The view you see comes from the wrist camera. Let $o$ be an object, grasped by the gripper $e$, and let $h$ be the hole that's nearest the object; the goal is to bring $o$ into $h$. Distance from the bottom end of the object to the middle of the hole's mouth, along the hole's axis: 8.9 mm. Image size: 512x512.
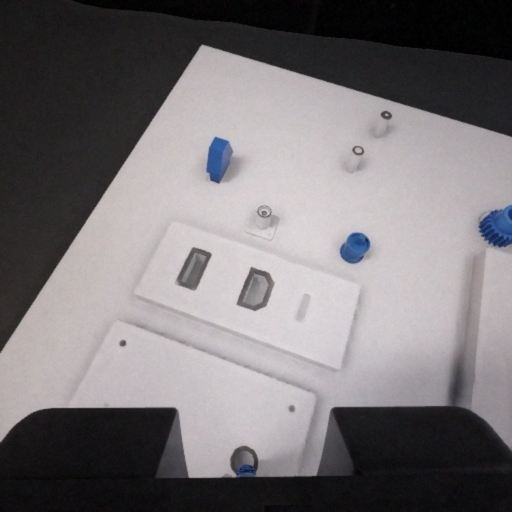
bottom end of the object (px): (246, 474)
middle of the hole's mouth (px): (244, 461)
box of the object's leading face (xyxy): [236, 464, 256, 485]
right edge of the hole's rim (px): (254, 461)
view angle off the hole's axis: 4°
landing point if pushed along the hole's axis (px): (245, 472)
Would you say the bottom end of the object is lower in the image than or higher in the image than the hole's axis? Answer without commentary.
lower
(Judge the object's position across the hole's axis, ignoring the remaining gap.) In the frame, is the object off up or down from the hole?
down
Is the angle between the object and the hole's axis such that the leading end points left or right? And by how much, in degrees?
Hard to tell from this view: somewhere between 29° left and 16° right. I'd look again from closer, or from another side.
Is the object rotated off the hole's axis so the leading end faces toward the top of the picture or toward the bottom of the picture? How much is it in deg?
Can't tell exactly from this view: probably between 34° up and 6° down. A closer look or another angle would help.
